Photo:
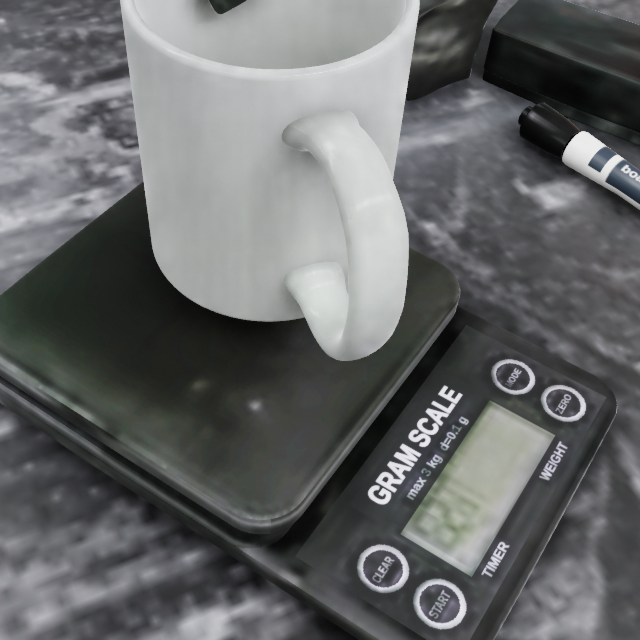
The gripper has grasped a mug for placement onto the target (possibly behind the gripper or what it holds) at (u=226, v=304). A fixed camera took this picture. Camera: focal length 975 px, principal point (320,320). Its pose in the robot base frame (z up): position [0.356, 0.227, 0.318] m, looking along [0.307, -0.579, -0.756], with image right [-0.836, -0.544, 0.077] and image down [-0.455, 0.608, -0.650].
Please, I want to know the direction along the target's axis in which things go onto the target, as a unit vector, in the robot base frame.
[0.00, 0.00, -1.00]
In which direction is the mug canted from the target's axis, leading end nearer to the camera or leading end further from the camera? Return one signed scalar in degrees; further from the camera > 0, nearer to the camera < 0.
0.3
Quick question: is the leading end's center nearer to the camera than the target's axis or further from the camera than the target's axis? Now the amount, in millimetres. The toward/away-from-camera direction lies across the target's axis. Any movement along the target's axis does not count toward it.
Further, 19.8 mm
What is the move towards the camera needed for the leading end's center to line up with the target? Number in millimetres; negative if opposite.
19.8
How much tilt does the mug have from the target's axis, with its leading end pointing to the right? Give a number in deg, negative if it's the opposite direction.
1.6
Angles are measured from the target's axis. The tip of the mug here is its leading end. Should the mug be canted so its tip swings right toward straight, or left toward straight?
Left
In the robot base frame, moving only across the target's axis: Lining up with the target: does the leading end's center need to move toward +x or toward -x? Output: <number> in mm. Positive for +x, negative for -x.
-0.2
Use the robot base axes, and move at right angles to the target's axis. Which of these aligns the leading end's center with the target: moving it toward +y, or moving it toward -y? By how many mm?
+y, 23.9 mm
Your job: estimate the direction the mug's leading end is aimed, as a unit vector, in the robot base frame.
[-0.02, -0.02, -1.00]
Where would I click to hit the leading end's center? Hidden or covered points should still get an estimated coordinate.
(267,237)
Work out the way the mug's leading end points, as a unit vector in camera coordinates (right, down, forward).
[-0.05, 0.65, 0.76]
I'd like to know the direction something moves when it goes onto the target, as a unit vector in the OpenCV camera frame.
[-0.08, 0.65, 0.76]
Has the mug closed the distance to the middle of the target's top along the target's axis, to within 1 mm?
No
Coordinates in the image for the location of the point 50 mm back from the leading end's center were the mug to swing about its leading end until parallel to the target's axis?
(273,121)
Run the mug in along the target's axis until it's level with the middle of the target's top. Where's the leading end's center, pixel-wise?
(266,263)
